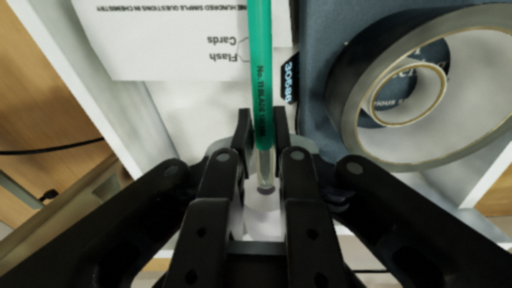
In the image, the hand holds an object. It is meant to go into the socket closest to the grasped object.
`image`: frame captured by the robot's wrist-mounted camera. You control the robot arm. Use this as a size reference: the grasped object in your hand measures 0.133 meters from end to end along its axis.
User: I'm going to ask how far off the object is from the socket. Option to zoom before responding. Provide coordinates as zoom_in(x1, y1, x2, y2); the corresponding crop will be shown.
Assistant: zoom_in(220, 130, 320, 230)
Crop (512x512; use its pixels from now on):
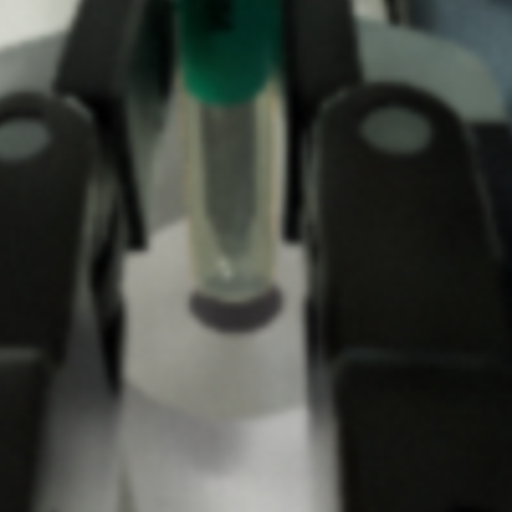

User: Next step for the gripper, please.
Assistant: Swing the object's rear end 6° away from the camera, pivoting on its leading end. Shift the object 2.0 mm away from the camera. Then guide it straight in.
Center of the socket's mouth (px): (236, 301)
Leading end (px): (234, 291)
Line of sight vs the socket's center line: 43°
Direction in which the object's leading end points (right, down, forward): [0.06, 0.79, 0.62]
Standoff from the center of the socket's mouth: 4.6 mm
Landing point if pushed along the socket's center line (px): (235, 310)
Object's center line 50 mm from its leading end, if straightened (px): (213, 25)
